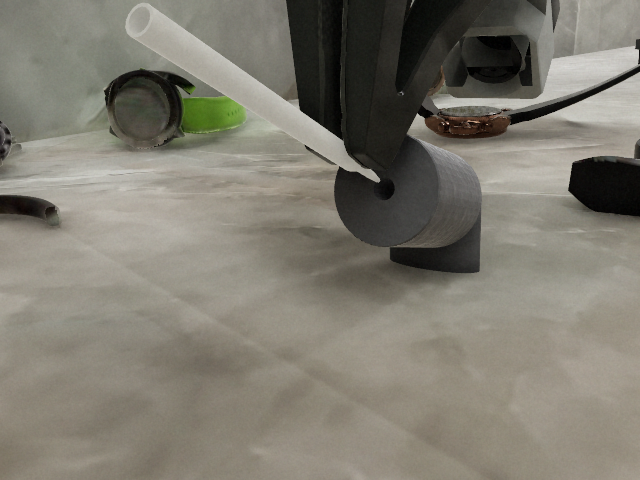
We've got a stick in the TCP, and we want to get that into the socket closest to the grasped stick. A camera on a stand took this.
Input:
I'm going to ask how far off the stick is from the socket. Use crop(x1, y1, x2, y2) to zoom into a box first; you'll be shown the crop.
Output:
crop(320, 120, 430, 230)
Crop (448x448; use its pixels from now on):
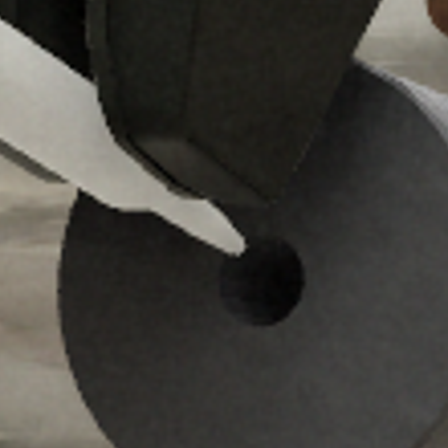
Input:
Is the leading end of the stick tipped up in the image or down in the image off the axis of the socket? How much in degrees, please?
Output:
down, 9°
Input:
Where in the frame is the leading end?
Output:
(239, 246)
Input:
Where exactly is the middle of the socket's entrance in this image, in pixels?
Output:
(260, 280)
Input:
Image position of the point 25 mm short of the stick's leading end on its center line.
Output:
(36, 112)
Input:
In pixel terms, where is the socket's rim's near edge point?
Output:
(303, 289)
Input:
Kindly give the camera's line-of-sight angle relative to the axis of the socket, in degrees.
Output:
25°
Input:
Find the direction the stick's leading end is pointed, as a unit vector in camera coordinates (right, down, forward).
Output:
[0.47, 0.18, 0.87]
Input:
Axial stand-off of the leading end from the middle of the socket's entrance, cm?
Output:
0.28 cm
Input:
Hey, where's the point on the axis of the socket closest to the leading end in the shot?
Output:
(239, 276)
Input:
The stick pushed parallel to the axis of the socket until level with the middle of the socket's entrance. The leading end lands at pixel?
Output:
(260, 251)
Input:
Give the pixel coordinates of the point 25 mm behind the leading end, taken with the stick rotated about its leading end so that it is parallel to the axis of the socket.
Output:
(18, 197)
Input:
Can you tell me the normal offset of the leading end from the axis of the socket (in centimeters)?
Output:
0.17 cm
